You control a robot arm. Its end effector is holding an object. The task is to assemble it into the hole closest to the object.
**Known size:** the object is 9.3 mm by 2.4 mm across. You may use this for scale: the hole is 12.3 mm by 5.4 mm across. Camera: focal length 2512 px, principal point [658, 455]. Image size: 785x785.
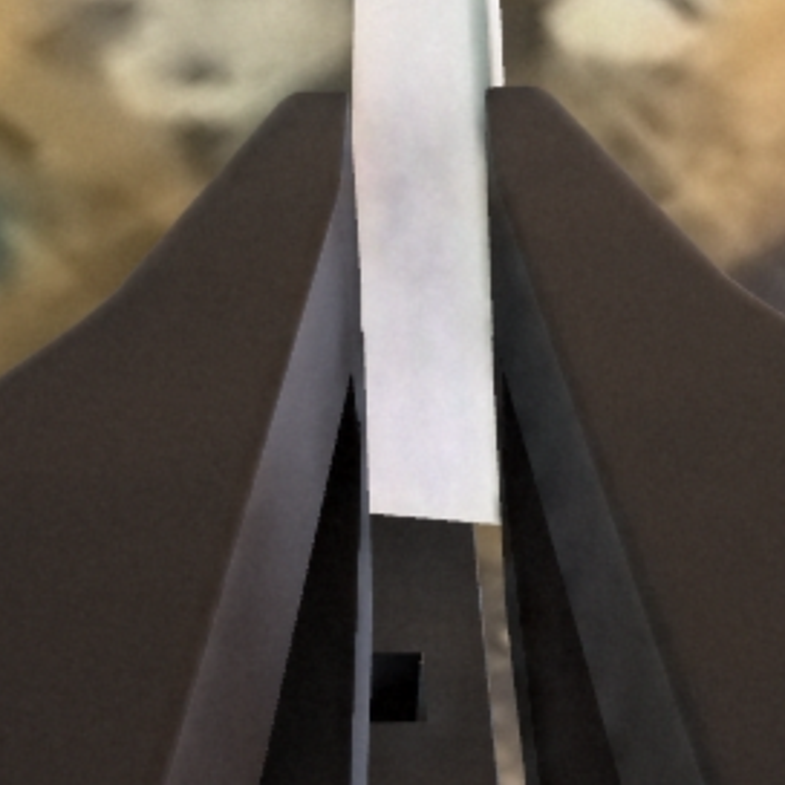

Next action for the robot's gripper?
Swing the object's tail end 5° right and 13° to the near side, pivoting on its leading end. Turn it 19° counterclockwise, as seen from its tail end. Shift the object 5.8 mm left. Then slide it straight in.

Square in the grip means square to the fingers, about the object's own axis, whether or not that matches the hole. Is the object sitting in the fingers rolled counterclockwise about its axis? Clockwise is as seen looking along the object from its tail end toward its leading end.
No

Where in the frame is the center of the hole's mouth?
[317, 688]

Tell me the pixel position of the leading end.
[435, 509]

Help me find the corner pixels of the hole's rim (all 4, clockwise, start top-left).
[209, 654], [421, 652], [426, 722], [208, 724]

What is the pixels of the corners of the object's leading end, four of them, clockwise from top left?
[358, 488], [524, 508], [513, 531], [345, 510]

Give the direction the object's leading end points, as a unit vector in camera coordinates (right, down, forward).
[-0.03, 0.87, 0.50]

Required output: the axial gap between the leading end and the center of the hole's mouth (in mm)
15.1 mm

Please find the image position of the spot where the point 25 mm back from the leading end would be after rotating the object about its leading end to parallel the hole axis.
[467, 128]

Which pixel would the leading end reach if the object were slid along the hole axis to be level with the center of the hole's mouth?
[419, 696]
